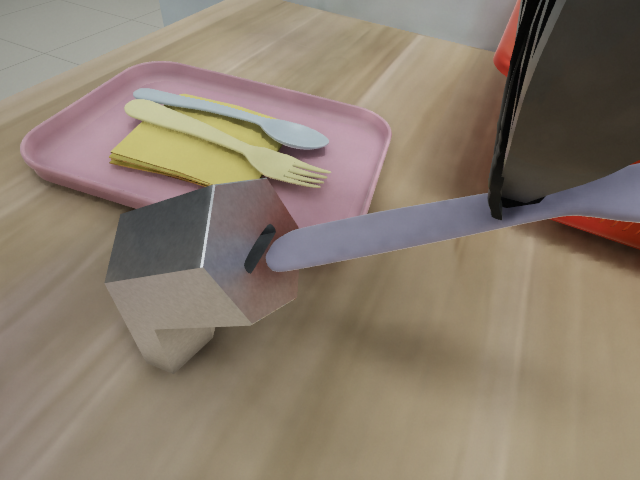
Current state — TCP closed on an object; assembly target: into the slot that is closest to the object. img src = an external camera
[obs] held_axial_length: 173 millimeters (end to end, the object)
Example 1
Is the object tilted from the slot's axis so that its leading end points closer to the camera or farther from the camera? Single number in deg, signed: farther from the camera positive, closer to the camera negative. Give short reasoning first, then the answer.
If it were straight, the object would be seen about 50° from end-on
It's seen about 50° from end-on
Its back end leans 50 - 50 = 0°
Answer: 0
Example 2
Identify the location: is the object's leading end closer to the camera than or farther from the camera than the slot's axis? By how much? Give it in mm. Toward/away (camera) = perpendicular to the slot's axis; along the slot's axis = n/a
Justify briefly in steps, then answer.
Leading end at (270, 251), slot at (260, 246)
Gap along the axis ≈ 2.9 mm
Pushed straight in, it lands at (263, 252)
Its miss has a component of 2.4 px farther from the camera
Scale that way ≈ 1.93 px/mm
Offset = 2.4 / 1.93 = 1.2 mm
Answer: 1.2 mm farther
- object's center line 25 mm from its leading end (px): (332, 240)
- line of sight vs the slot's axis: 49°
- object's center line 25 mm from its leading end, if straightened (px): (332, 240)
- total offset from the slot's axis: 2.5 mm
